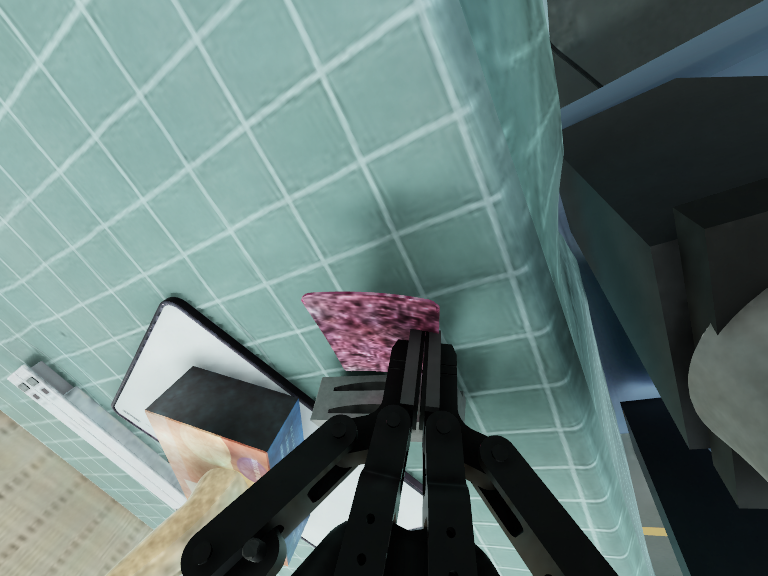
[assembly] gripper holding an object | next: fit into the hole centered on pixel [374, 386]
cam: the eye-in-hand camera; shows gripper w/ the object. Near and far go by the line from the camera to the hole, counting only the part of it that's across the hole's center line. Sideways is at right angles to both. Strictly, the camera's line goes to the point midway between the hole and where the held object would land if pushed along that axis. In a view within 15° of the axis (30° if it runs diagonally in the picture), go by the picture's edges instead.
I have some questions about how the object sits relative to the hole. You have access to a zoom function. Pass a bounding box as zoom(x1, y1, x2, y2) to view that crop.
zoom(230, 190, 510, 470)
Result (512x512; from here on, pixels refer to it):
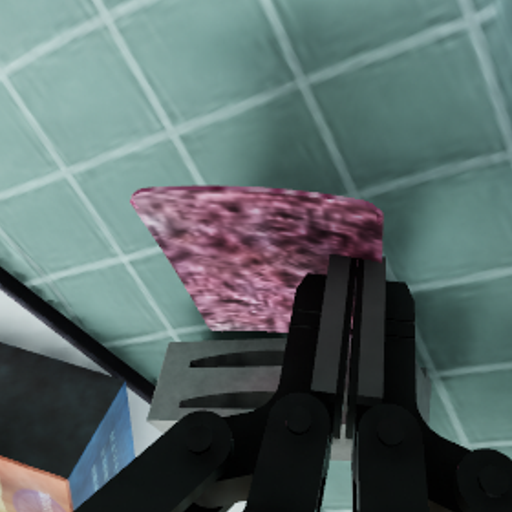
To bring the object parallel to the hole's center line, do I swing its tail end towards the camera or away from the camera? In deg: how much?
16 degrees away
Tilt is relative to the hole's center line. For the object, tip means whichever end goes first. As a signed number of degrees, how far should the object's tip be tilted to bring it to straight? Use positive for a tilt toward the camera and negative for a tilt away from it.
+16°
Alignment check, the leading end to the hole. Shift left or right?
left
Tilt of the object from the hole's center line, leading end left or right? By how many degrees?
6 degrees left
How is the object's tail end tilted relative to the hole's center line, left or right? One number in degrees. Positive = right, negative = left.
6
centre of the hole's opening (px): (264, 358)
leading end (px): (293, 334)
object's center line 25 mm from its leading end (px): (284, 305)
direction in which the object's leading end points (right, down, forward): [0.12, 0.56, 0.82]
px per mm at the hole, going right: 3.1
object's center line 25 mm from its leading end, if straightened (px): (264, 295)
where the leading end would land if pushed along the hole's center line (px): (300, 344)
